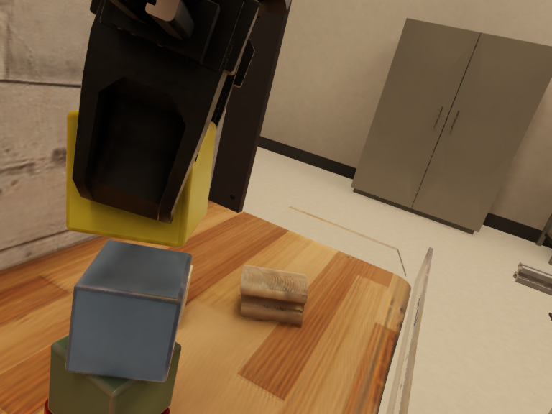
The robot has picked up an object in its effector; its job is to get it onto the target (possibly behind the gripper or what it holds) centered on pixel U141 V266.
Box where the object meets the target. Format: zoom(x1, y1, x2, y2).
zoom(0, 100, 240, 340)
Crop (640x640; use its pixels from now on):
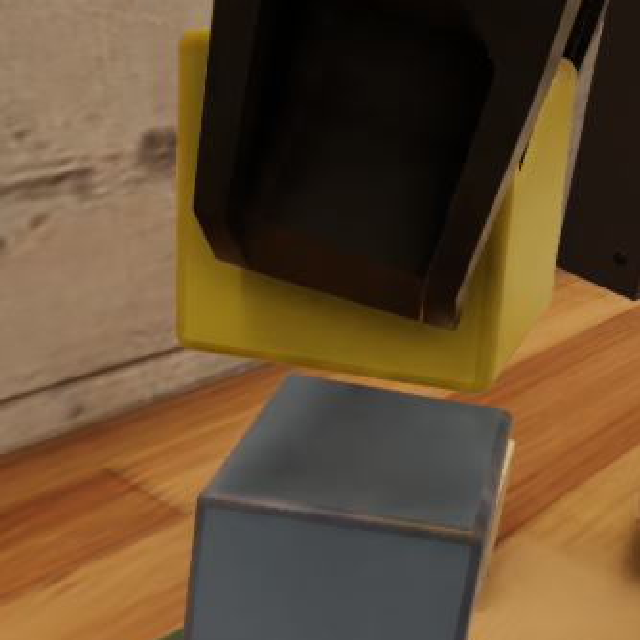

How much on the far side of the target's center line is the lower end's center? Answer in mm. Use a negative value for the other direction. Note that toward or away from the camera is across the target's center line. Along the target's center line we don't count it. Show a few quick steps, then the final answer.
Lower end at (385, 326), target at (376, 445)
Gap along the axis ≈ 18.0 mm
Pushed straight on, it lands at (364, 472)
Its miss has a component of 28.5 px nearer to the camera
Scale that way ≈ 4.79 px/mm
Offset = 28.5 / 4.79 = 5.9 mm
Final answer: -5.9

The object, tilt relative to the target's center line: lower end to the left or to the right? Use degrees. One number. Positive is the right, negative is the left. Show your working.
Lower end at (385, 326)
10 mm back along its center line: (391, 235)
If it were straight, that would be at (398, 238)
The difference has a component of 7.4 px to the left
At about 10.33 px/mm, that's 7.4 / 10.33 = 0.7 mm
Its upper end leans asin(0.7 / 10) = 4° that way, so its lower end points to the right
Final answer: 4

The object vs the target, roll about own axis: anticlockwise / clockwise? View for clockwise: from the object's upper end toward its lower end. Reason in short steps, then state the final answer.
Across its lower end, its midline runs from (246, 305) to (524, 348)
Matched to the target, that would run from (238, 311) to (527, 342)
So it's rolled about 8° clockwise
Final answer: Clockwise

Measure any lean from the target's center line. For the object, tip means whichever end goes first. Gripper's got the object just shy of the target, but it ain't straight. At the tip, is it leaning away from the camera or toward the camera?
Toward

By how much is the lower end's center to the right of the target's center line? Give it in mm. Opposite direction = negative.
-0.8

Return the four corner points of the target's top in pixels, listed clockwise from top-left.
(285, 367), (515, 407), (485, 538), (193, 494)

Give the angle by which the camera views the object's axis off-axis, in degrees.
70°

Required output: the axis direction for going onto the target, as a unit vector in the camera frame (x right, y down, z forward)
[-0.24, 0.91, 0.33]

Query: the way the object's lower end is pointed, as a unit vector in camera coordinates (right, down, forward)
[-0.15, 0.95, 0.28]

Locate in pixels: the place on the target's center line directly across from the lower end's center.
(396, 305)
